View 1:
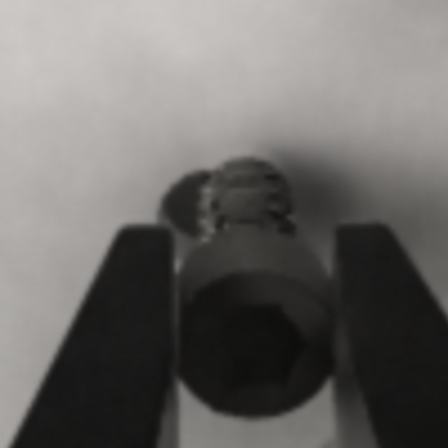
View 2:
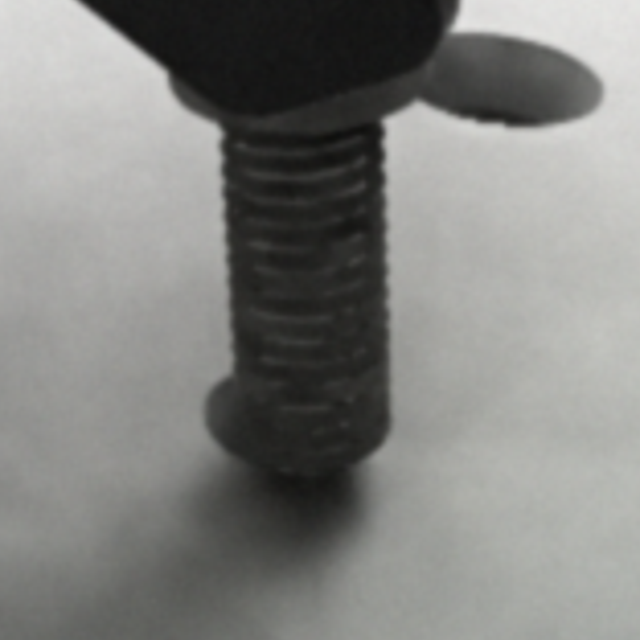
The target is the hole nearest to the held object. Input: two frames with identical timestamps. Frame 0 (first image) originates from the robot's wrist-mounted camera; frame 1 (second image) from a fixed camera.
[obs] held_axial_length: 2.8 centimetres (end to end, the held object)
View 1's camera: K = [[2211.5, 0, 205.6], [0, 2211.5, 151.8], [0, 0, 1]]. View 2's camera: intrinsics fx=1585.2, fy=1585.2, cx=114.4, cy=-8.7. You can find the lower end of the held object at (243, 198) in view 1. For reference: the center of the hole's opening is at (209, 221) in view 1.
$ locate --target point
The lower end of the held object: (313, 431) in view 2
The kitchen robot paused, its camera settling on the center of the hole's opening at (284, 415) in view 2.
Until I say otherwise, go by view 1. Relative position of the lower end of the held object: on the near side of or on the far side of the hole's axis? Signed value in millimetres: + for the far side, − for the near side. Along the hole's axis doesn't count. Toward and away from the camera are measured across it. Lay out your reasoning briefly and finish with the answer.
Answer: View 1: leading end at (243, 198), hole at (209, 221)
View 2: leading end at (313, 431), hole at (284, 415)
Let g be the gap along the axis, d the offset away from view 1's camera, and s the offset to the right in view 1
s ≈ 3.1 mm
In view 1 it looks -1.8 mm out along the axis: 0.28 g + 0.96 d - 0.03 s = -1.8
In view 2 it looks -0.6 mm out along the axis: 0.79 g + 0.13 d - 0.59 s = -0.6
Solving: g = 1.9 mm, d = -2.3 mm
So: -2.3
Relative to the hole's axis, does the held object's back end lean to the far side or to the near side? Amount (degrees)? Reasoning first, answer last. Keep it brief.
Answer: Leading end at (243, 198)
20 mm back along its center line: (251, 298)
If it were straight, that would be at (251, 267)
The difference has a component of 31.0 px to the far side
At about 12.24 px/mm, that's 31.0 / 12.24 = 2.5 mm
Its back end leans asin(2.5 / 20) = 7° that way, so its leading end points to the near side
So: 7° to the far side
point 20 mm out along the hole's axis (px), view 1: (213, 291)
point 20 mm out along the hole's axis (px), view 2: (315, 95)
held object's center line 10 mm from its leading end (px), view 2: (306, 266)
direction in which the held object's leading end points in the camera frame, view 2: [0.08, 0.94, 0.34]
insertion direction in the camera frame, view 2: [-0.04, 0.92, 0.39]
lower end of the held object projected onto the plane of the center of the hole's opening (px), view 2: (310, 461)
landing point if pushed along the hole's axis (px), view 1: (243, 192)
